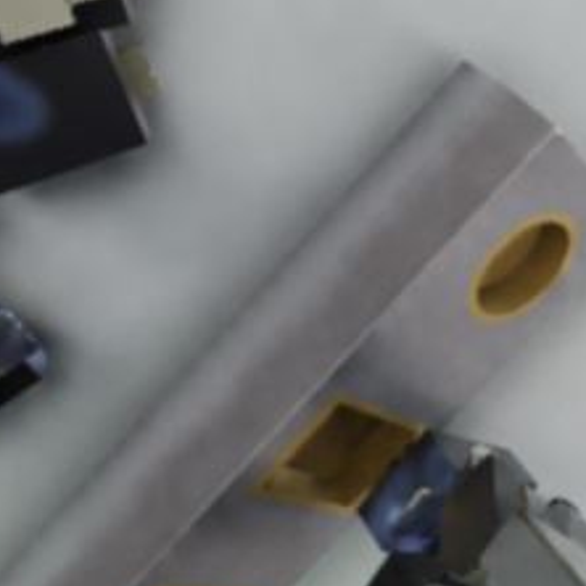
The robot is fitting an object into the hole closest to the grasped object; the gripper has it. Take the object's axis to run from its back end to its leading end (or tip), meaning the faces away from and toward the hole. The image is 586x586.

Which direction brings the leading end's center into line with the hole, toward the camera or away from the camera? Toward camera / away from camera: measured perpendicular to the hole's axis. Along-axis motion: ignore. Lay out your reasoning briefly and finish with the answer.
Leading end at [436, 478], hole at [344, 458]
Gap along the axis ≈ 11.6 mm
Pushed straight in, it lands at [400, 432]
Its miss has a component of 12.6 px away from the camera
Scale that way ≈ 2.66 px/mm
Offset = 12.6 / 2.66 = 4.7 mm
Final answer: Toward
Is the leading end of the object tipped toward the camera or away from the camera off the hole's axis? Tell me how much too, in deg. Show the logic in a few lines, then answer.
If it were straight, the object would be seen about 66° from end-on
It's seen about 62° from end-on
Its back end leans 66 - 62 = 4° toward the camera, so its leading end points away from the camera
Final answer: Away, 4 degrees
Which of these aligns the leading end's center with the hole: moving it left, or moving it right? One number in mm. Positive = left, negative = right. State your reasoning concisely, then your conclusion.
Leading end at [436, 478], hole at [344, 458]
Gap along the axis ≈ 11.6 mm
Pushed straight in, it lands at [400, 432]
Its miss has a component of 60.4 px right
Scale that way ≈ 5.62 px/mm
Offset = 60.4 / 5.62 = 10.7 mm
Final answer: 10.7
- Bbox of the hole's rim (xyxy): [261, 403, 419, 507]
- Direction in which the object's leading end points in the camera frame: [-0.50, -0.60, 0.63]
